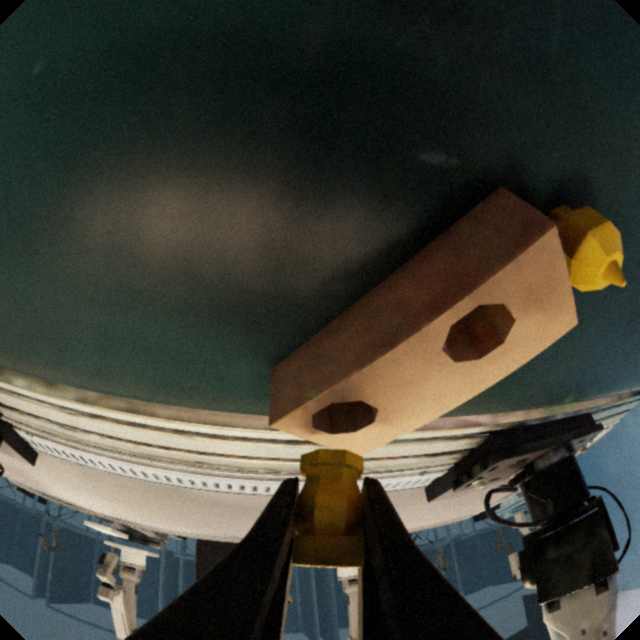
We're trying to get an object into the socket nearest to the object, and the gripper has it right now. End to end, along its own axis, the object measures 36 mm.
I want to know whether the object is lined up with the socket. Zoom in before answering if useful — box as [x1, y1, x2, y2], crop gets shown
[220, 330, 500, 610]
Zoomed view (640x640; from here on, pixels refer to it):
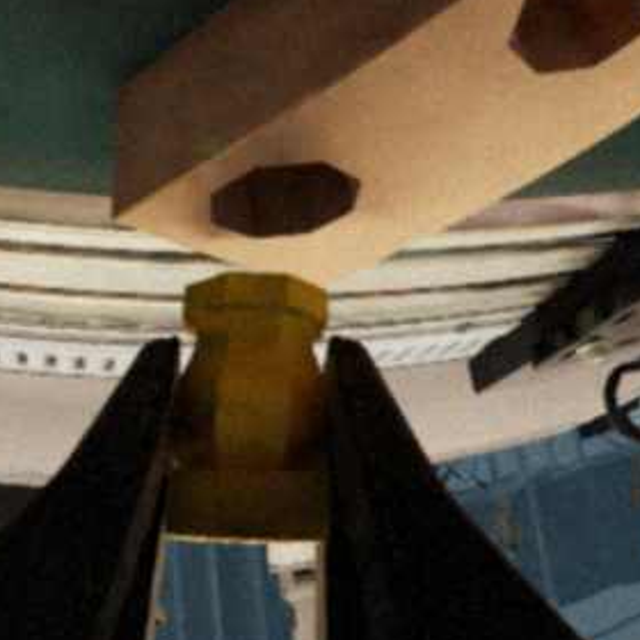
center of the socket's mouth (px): (285, 203)
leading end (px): (255, 298)
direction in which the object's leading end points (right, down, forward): [0.05, -0.67, 0.74]
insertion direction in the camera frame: [-0.08, -0.67, 0.74]

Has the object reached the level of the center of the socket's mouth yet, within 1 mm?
no
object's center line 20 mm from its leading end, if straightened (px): (270, 429)
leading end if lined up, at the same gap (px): (296, 281)
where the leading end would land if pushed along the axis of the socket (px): (247, 222)

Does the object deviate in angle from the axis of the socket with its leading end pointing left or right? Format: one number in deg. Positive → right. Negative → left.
7

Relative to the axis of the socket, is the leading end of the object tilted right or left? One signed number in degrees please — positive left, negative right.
-7

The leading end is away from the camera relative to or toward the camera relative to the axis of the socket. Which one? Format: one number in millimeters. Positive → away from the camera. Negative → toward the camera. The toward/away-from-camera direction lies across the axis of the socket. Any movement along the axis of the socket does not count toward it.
4.5

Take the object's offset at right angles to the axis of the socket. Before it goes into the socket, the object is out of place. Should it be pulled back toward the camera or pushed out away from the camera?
Pulled back
